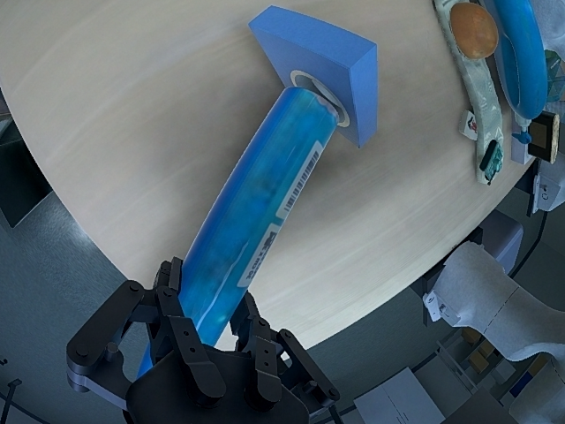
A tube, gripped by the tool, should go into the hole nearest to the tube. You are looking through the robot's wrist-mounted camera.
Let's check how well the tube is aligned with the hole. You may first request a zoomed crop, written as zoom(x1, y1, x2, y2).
zoom(130, 10, 430, 310)
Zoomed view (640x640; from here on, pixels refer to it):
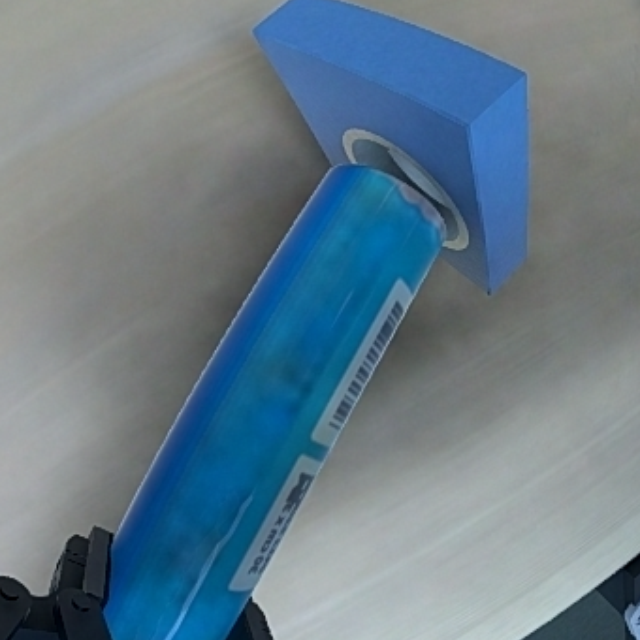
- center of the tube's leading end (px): [387, 204]
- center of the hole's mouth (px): [404, 190]
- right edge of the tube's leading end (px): [442, 240]
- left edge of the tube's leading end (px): [329, 169]
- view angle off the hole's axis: 71.9 degrees
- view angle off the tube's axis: 66.1 degrees
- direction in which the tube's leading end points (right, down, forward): [0.49, -0.87, -0.02]
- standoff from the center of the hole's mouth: 8 mm

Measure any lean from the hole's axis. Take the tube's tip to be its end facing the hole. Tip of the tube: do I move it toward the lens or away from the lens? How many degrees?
Toward the lens, 8.7°

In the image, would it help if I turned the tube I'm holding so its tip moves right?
Yes

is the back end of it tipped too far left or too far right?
right

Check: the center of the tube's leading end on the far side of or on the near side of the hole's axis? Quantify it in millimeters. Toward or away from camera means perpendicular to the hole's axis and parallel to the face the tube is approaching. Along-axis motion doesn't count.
1 mm to the near side

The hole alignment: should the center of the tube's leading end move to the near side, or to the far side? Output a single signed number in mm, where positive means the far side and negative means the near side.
+1
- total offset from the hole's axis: 1 mm
